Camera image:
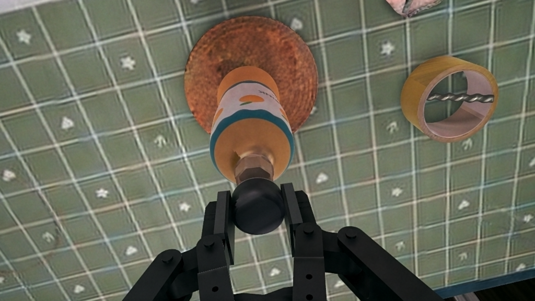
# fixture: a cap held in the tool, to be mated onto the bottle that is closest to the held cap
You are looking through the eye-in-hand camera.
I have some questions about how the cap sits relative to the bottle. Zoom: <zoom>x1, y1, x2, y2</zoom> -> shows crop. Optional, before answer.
<zoom>200, 130, 300, 230</zoom>
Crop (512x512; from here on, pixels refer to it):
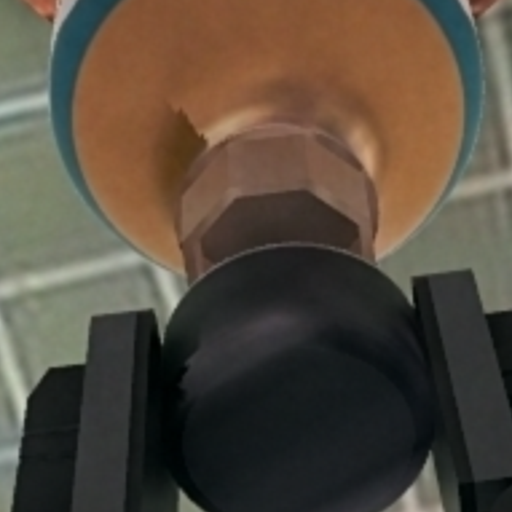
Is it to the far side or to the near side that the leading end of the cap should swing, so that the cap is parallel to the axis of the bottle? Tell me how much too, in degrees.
Far side, 4°
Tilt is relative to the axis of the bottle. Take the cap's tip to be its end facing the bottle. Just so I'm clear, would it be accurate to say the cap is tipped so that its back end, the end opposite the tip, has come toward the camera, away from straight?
No
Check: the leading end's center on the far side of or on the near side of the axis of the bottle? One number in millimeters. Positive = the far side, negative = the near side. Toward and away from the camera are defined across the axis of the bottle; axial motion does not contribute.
3.0
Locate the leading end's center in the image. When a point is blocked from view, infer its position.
(292, 342)
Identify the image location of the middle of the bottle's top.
(281, 265)
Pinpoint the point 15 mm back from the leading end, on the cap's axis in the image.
(297, 427)
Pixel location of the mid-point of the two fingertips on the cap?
(294, 392)
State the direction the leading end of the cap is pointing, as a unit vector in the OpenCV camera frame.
[-0.07, -0.49, 0.87]
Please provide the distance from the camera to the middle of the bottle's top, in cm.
21.8 cm
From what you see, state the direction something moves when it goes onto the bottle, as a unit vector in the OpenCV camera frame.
[-0.07, -0.43, 0.90]
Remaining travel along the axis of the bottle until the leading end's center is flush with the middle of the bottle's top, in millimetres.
12.4 mm
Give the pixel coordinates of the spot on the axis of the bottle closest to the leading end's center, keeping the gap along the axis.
(286, 321)
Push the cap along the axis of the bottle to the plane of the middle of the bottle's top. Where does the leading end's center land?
(287, 286)
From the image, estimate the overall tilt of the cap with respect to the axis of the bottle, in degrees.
4°
